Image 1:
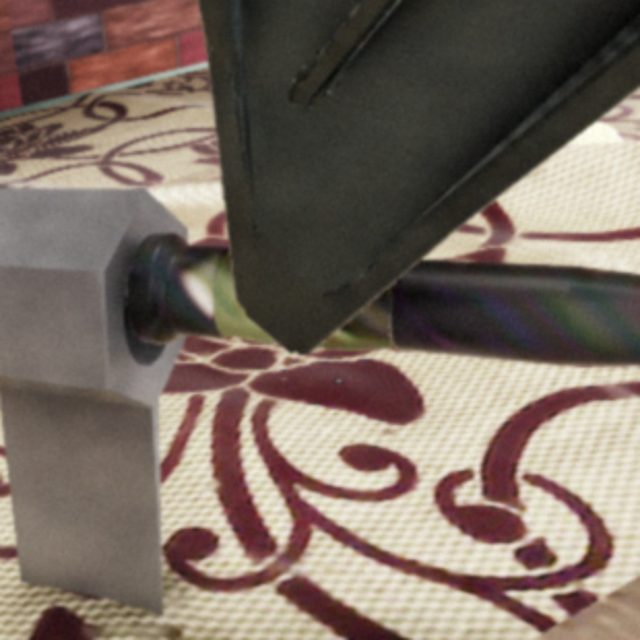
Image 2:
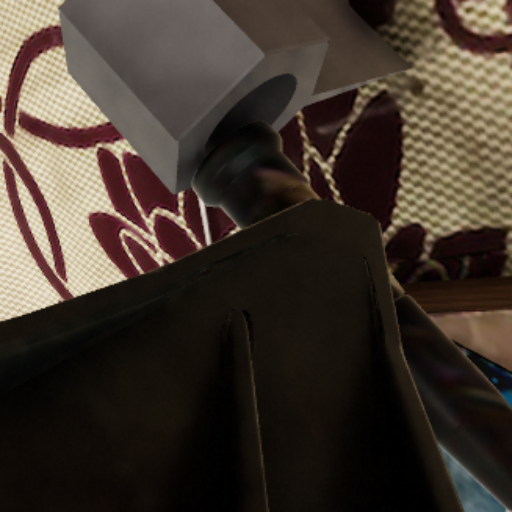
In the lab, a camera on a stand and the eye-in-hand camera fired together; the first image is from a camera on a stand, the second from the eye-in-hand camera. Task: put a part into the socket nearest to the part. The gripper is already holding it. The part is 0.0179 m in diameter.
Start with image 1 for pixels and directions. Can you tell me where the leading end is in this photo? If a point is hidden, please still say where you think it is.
(148,287)
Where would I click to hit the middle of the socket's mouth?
(151,303)
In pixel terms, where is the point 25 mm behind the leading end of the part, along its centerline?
(304,298)
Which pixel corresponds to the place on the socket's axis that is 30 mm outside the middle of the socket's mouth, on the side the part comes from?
(333,317)
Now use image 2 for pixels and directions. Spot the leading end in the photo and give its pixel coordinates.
(228,155)
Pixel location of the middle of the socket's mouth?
(251,119)
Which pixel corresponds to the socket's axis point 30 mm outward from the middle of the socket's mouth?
(366,243)
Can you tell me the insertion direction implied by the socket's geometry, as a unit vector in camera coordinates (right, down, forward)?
[-0.63, -0.72, 0.28]
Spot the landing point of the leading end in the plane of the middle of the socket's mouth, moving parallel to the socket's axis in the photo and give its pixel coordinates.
(221,146)
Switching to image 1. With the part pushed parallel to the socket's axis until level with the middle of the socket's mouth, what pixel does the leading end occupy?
(136,287)
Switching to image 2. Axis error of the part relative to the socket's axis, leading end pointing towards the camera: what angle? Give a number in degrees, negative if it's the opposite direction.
0
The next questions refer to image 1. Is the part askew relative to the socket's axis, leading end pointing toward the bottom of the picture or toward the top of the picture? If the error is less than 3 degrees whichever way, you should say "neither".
neither
